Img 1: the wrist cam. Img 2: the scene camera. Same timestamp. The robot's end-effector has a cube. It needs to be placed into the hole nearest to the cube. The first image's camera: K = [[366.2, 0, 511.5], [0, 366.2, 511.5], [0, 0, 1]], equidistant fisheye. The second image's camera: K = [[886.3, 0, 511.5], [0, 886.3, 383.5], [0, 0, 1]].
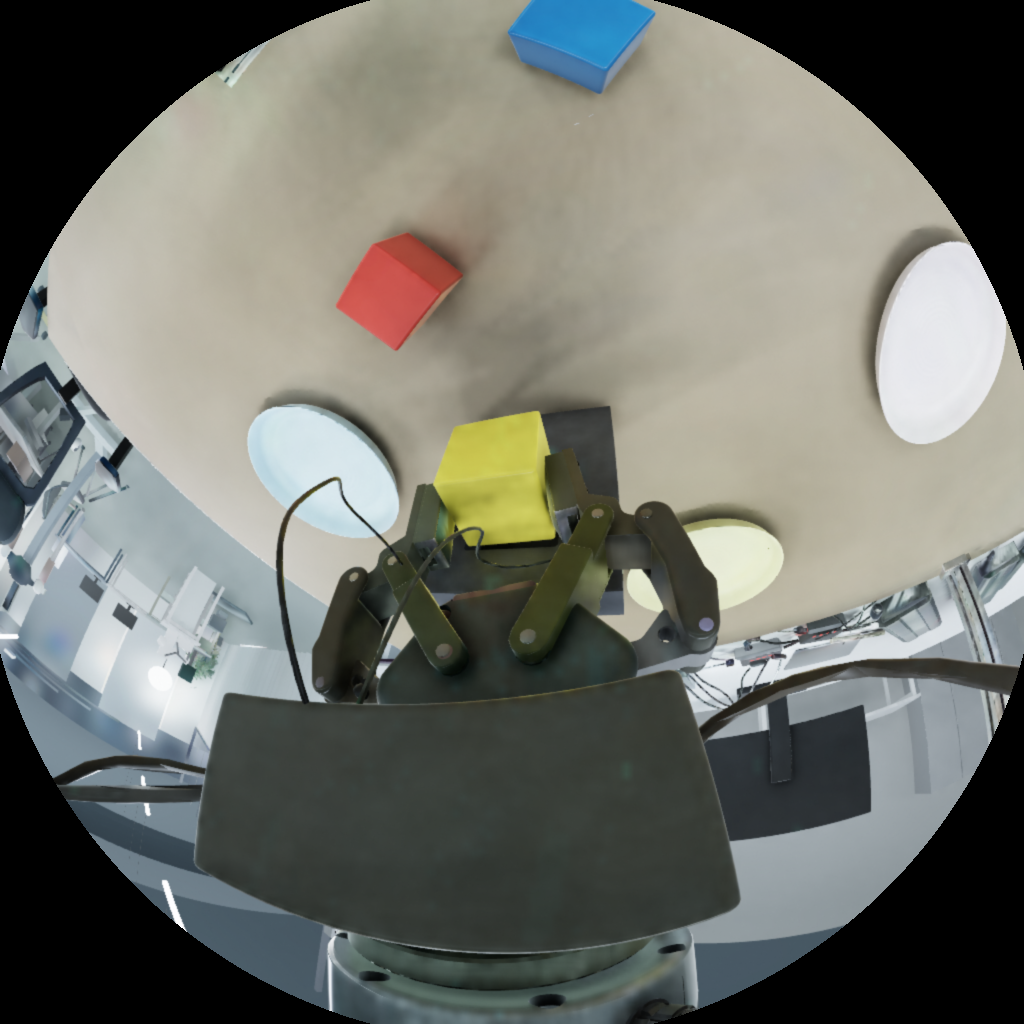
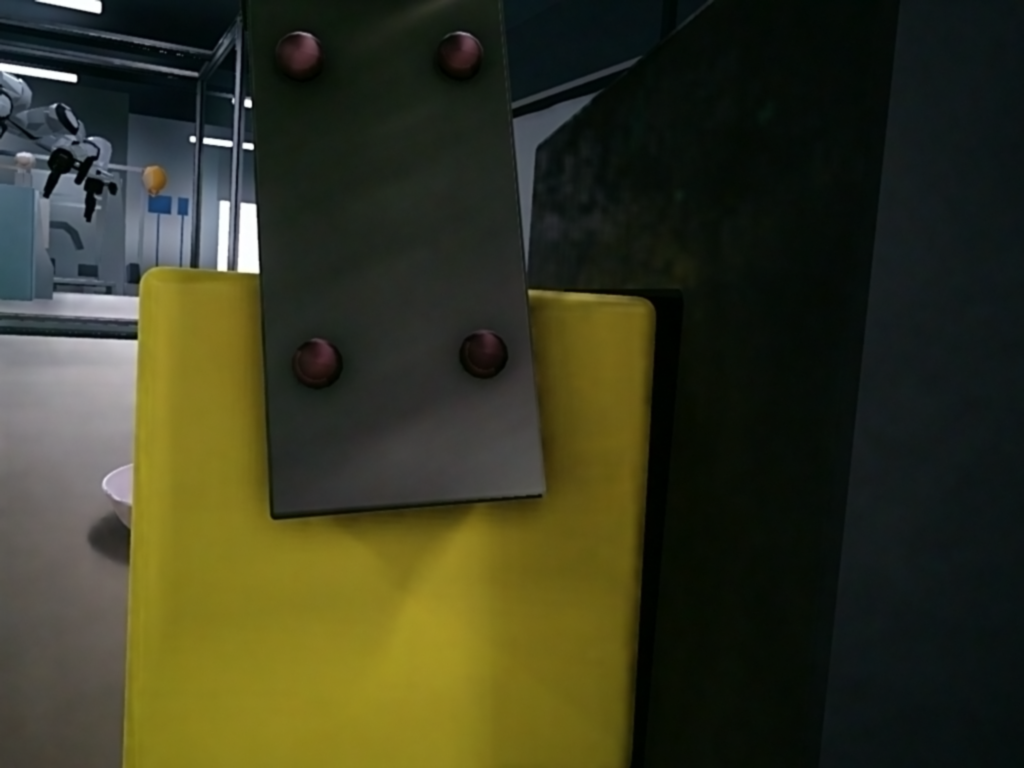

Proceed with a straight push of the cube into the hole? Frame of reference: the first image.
No. Turn the cube 3.3° clockwise, as seen from its tail end. Then guide it straight in.
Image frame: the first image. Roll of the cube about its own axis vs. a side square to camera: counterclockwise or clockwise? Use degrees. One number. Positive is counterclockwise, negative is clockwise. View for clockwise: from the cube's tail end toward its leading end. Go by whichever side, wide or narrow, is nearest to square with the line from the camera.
-20.6
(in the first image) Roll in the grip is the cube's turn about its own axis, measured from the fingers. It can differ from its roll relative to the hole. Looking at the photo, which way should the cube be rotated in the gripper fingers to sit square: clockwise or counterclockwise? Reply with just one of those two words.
counterclockwise
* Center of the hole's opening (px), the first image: (515, 511)
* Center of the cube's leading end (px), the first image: (514, 511)
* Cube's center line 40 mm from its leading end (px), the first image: (493, 458)
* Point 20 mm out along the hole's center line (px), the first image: (505, 487)
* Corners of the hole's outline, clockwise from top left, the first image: (482, 484), (563, 476), (557, 546), (463, 550)
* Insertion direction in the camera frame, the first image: [0.27, 0.66, 0.70]
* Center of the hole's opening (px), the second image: (592, 497)
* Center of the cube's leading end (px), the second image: (589, 499)
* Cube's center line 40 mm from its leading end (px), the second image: (264, 490)
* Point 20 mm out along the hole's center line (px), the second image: (435, 492)
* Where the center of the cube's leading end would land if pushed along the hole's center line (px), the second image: (593, 499)
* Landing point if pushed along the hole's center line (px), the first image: (514, 511)
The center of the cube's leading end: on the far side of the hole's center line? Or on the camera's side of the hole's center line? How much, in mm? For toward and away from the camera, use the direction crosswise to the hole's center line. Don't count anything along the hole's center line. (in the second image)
Camera's side, 0.5 mm
